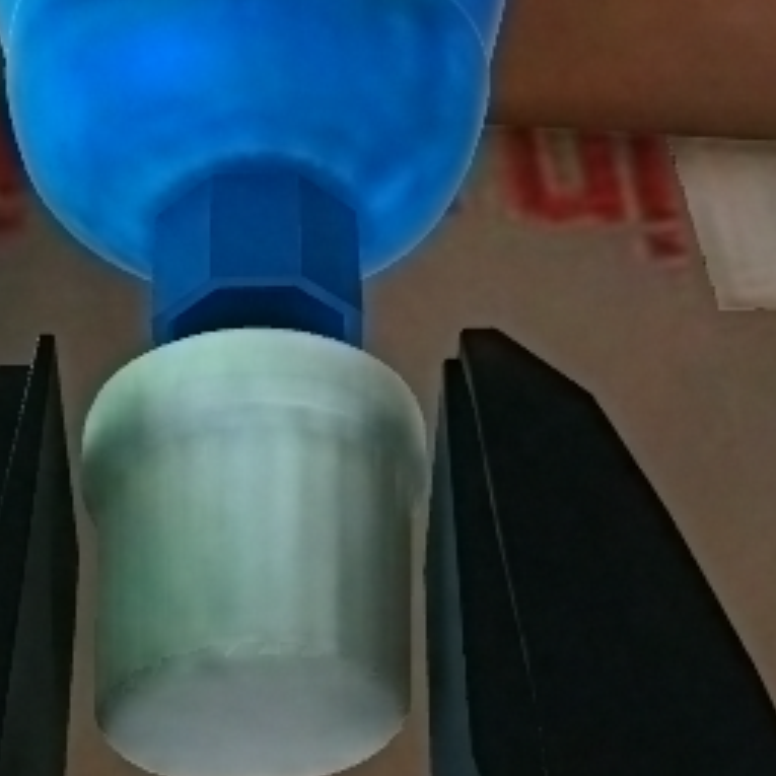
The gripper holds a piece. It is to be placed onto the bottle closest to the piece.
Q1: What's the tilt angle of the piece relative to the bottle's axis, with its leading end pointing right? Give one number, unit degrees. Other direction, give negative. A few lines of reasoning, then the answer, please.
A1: Leading end at (256, 429)
20 mm back along its center line: (255, 672)
If it were straight, that would be at (257, 678)
The difference has a component of 1.6 px left
At about 14.94 px/mm, that's 1.6 / 14.94 = 0.1 mm
Its tail end leans asin(0.1 / 20) = 0° that way
So: 0
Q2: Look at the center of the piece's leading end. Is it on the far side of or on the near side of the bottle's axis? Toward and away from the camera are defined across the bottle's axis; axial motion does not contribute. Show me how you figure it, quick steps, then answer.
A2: Leading end at (256, 429), bottle at (259, 342)
Gap along the axis ≈ 17.8 mm
Pushed straight on, it lands at (256, 254)
Its miss has a component of 87.7 px to the near side
Scale that way ≈ 7.03 px/mm
Offset = 87.7 / 7.03 = 12.5 mm
So: Near side
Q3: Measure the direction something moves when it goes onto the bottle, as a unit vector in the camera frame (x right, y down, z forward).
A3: [-0.08, -0.73, 0.68]
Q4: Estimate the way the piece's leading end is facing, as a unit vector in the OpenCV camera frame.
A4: [-0.08, -0.70, 0.71]
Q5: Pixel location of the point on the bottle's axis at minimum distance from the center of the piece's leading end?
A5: (260, 512)
